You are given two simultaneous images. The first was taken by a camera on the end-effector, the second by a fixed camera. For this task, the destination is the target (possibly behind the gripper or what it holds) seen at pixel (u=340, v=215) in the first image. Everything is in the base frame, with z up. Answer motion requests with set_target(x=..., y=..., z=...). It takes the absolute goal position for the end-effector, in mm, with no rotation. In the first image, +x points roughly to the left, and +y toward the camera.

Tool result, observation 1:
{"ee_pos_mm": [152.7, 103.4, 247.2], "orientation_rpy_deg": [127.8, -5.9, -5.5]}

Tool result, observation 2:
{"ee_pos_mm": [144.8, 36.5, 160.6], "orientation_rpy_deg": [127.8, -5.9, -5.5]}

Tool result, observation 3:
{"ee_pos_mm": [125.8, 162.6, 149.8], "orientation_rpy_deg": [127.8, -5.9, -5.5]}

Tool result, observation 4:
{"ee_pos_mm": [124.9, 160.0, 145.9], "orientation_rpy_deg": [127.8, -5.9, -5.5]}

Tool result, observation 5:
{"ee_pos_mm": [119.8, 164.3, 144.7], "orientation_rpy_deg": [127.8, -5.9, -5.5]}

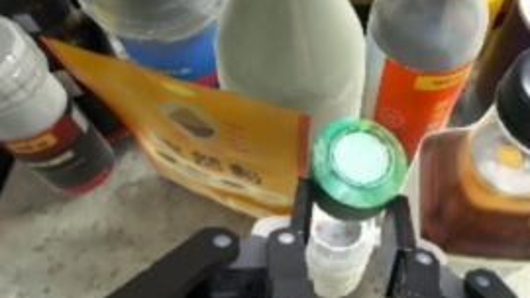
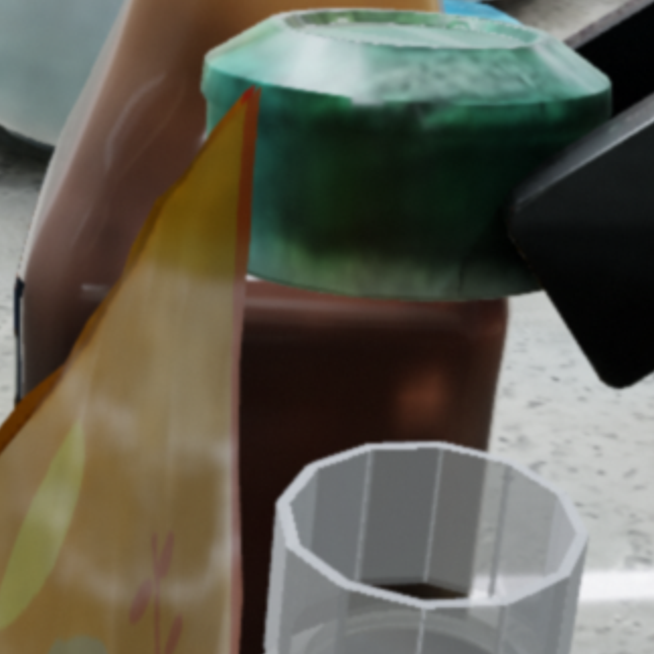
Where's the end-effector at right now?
[119.8, 164.3, 144.7]
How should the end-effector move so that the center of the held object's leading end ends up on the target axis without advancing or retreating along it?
set_target(x=122.5, y=170.6, z=144.7)
